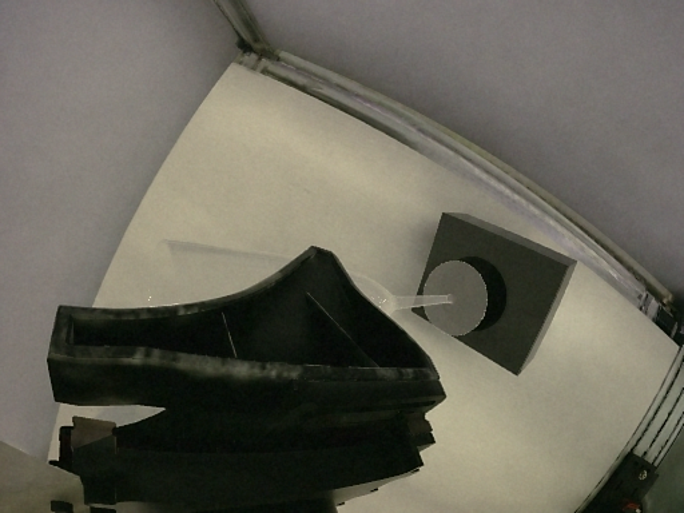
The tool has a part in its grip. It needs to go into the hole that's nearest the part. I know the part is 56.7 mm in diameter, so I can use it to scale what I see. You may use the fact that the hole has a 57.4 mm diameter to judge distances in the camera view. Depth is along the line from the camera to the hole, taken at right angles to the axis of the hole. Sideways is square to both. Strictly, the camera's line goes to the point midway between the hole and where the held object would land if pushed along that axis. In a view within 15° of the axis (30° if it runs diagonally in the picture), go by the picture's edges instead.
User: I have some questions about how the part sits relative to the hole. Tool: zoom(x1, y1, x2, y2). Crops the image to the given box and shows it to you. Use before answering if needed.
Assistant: zoom(350, 200, 550, 400)
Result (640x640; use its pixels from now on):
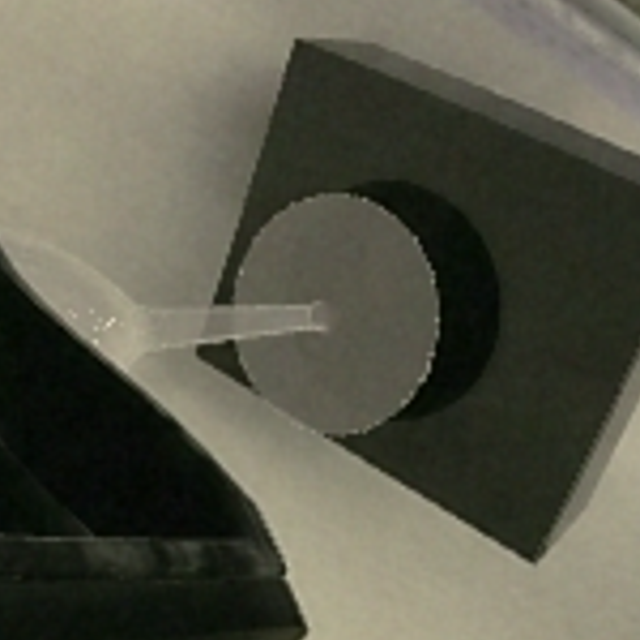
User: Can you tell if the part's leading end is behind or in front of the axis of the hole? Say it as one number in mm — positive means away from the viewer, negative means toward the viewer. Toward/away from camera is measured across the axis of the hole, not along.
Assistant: 11.6
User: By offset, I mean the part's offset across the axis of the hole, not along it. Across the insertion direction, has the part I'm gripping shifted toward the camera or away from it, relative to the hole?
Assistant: It has shifted away from the camera.
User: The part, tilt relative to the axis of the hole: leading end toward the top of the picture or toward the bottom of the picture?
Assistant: down
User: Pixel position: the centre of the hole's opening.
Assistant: (388, 301)
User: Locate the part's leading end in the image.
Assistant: (332, 314)
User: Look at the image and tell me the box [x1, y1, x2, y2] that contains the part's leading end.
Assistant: [236, 195, 439, 434]
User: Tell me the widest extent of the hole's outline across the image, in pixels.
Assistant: 241
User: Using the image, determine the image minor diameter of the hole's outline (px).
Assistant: 211
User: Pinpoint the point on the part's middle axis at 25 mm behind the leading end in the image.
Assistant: (276, 319)
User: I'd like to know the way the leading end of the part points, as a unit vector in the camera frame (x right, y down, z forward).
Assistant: [0.74, 0.05, 0.67]
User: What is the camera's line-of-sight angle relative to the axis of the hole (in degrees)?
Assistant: 27.1
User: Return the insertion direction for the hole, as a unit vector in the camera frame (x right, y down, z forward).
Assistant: [0.72, -0.07, 0.69]
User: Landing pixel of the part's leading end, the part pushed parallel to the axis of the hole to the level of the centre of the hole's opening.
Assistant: (346, 309)
